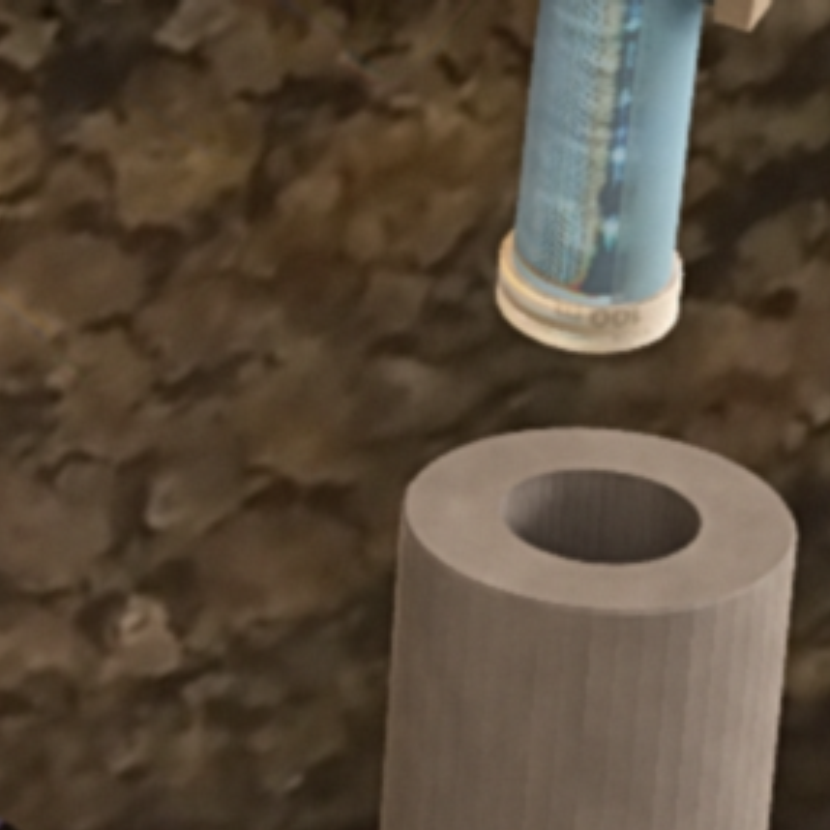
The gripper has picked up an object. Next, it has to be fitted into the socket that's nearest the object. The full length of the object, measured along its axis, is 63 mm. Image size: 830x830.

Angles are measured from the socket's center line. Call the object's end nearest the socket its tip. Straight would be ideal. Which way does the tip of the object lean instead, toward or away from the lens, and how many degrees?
Away from the lens, 8°
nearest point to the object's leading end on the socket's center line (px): [618, 285]
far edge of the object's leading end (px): [590, 255]

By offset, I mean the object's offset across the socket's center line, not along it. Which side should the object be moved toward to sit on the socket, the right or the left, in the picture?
right

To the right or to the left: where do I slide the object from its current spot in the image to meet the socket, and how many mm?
To the right, 3.5 mm
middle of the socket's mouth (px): [599, 516]
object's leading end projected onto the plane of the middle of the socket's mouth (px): [567, 536]
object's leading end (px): [585, 304]
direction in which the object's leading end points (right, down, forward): [-0.07, 0.79, 0.61]

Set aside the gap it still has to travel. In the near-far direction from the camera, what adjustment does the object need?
Move it farther from the camera.
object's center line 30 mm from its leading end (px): [611, 73]
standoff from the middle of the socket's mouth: 29.1 mm
